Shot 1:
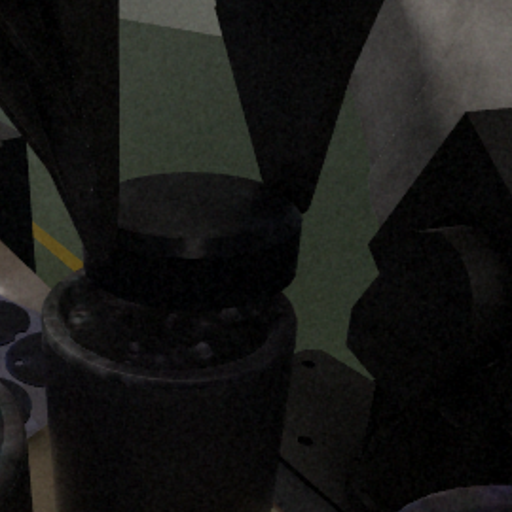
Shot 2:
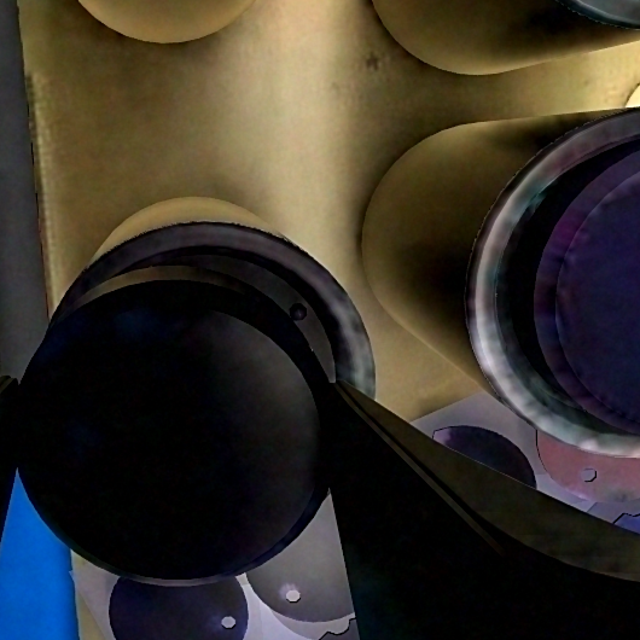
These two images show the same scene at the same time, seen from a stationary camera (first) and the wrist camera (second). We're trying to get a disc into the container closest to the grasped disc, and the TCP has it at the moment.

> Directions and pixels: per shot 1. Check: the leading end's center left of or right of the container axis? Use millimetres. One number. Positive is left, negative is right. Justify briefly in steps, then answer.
Leading end at (186, 260), container at (164, 305)
Gap along the axis ≈ 13.1 mm
Pushed straight in, it lands at (184, 300)
Its miss has a component of 19.5 px right
Scale that way ≈ 3.52 px/mm
Offset = 19.5 / 3.52 = 5.5 mm
Answer: -5.5

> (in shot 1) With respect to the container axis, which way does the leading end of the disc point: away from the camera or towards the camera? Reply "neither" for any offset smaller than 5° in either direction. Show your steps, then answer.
Leading end at (186, 260)
10 mm back along its center line: (187, 227)
If it were straight, that would be at (187, 228)
The difference has a component of 0.5 px away from the camera
At about 1.48 px/mm, that's 0.5 / 1.48 = 0.3 mm
Its back end leans asin(0.3 / 10) = 2° that way, so its leading end points towards the camera
Answer: neither

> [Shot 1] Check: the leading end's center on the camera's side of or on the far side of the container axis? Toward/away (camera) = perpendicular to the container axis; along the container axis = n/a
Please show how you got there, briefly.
Shot 1: leading end at (186, 260), container at (164, 305)
Shot 2: leading end at (173, 411), container at (204, 392)
Let g be the gap along the axis, d the offset away from shot 1's camera, and s the offset to the right in shot 1
s ≈ 5.5 mm
In shot 1 it looks 13.0 mm out along the axis: 0.86 g + 0.51 d - 0.01 s = 13.0
In shot 2 it looks -6.4 mm across the axis (right is positive): -0.64 d - 0.77 s = -6.4
Solving: g = 13.2 mm, d = 3.4 mm
Answer: far side

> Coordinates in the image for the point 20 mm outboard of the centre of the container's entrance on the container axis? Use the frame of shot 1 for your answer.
(166, 243)

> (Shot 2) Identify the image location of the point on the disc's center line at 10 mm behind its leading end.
(173, 430)

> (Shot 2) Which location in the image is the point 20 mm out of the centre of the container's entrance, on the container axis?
(208, 424)

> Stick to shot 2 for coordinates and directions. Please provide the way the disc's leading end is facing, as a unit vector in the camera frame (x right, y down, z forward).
[0.07, -0.22, 0.97]

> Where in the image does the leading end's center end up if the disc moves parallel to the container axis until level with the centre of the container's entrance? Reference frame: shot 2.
(173, 391)

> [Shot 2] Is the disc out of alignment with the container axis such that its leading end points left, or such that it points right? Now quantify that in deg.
1° right
